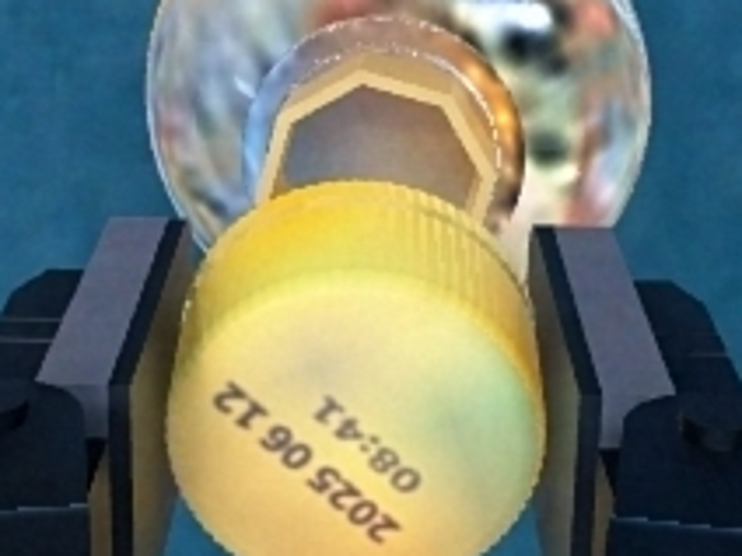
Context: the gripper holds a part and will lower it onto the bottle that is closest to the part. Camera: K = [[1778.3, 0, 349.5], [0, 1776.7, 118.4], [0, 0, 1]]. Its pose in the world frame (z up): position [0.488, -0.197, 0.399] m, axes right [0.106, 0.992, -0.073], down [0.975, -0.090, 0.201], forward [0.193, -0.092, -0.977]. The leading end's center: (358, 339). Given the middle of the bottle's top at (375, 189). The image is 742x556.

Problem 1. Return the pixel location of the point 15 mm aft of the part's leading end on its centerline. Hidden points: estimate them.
(355, 436)

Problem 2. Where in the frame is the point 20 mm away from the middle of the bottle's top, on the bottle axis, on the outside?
(362, 240)

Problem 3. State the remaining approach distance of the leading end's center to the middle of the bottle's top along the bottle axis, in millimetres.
Hard to tell when looking along the axis: about 23 to 43 mm. A look from the side would settle it.

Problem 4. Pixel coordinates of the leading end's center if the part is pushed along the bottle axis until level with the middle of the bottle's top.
(380, 234)

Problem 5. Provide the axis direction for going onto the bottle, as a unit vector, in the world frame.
[0.00, 0.00, -1.00]

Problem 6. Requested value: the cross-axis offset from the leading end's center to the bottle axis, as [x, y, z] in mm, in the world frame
[-5.0, 0.0, 0.0]

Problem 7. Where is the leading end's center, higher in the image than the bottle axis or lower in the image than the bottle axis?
Lower

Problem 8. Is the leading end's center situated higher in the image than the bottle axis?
No

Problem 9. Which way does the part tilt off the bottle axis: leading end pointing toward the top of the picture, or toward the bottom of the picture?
Up

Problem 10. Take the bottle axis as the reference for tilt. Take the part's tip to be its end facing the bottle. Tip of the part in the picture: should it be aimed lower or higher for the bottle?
lower

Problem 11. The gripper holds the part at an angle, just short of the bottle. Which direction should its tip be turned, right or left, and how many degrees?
Right, 3 degrees

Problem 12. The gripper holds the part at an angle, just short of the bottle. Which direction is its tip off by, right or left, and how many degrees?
Left, 3 degrees

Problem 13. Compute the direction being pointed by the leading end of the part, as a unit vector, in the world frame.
[-0.21, -0.03, -0.98]

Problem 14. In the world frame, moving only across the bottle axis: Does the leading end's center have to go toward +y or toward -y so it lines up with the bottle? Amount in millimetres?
0.0 mm
